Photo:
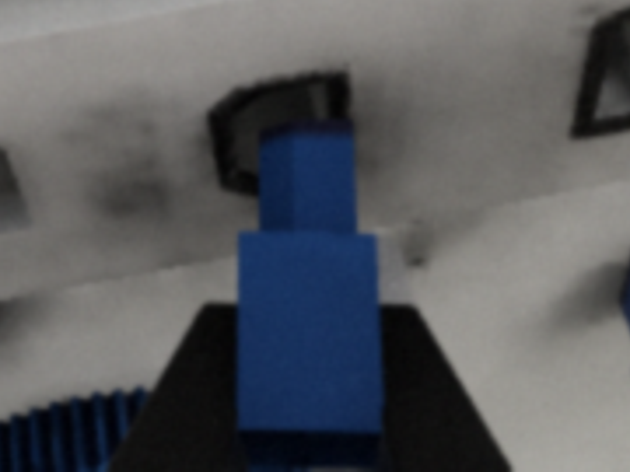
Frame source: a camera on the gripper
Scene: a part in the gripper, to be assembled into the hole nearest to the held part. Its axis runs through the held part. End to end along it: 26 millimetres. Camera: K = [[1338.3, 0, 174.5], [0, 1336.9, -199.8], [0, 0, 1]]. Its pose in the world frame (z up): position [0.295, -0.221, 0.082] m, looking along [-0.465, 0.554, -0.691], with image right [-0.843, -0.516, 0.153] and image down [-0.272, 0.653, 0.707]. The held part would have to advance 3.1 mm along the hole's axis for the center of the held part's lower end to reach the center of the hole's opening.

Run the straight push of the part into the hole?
Not yet. Swing the part's tail end 13° right and 9° towards the camera, pivoting on its leading end. Move the part 1.8 mm left and 2.0 mm away from the camera. Then slide it straight in.

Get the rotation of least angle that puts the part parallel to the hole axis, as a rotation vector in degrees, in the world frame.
[15, -4, 0]

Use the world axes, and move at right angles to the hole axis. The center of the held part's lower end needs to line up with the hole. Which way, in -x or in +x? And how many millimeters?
0.0 mm

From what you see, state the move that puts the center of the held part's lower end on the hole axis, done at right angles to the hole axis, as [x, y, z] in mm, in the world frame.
[0.0, 2.7, 0.0]

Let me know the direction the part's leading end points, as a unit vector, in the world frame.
[-0.07, -0.25, -0.96]
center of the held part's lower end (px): (306, 151)
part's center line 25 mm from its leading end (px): (311, 432)
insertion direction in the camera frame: [-0.15, -0.71, 0.69]
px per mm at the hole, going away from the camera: 5.0
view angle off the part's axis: 71°
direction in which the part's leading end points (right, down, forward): [0.04, -0.83, 0.56]
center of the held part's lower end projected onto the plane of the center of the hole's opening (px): (299, 124)
